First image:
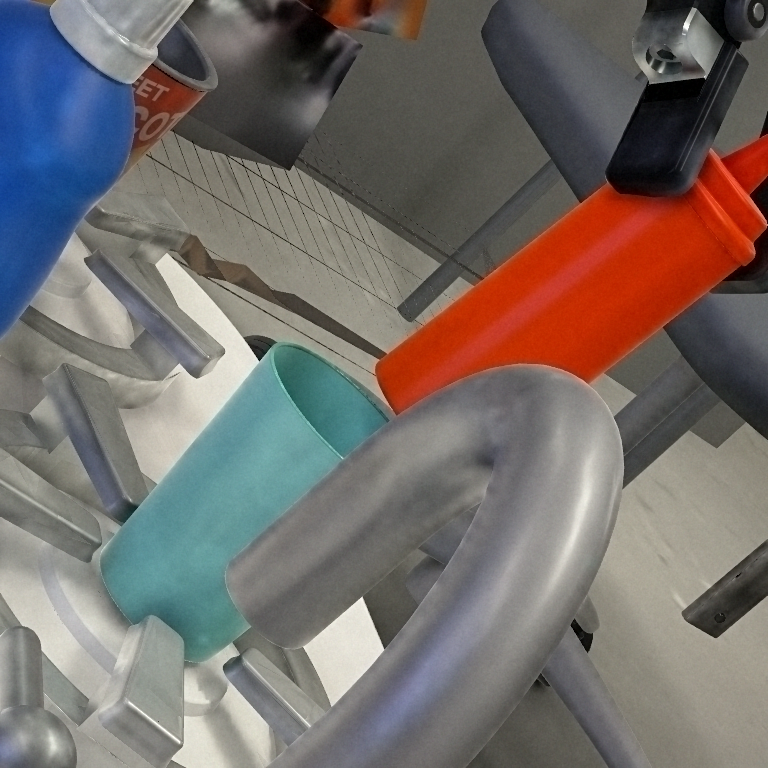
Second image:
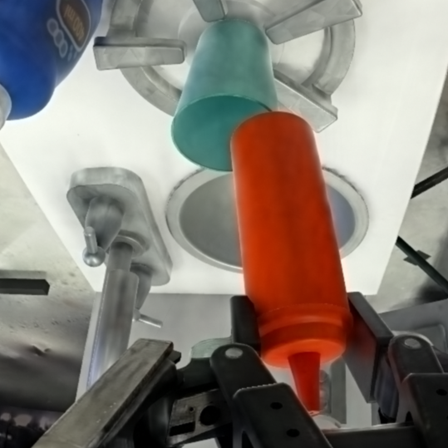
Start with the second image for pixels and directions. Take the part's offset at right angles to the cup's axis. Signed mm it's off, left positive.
-19.2 mm
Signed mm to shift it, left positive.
19.2 mm
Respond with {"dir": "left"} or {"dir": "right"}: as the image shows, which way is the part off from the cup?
{"dir": "right"}
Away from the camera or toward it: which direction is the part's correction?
Away from the camera.
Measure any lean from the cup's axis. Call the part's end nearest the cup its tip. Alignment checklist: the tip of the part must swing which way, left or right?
right
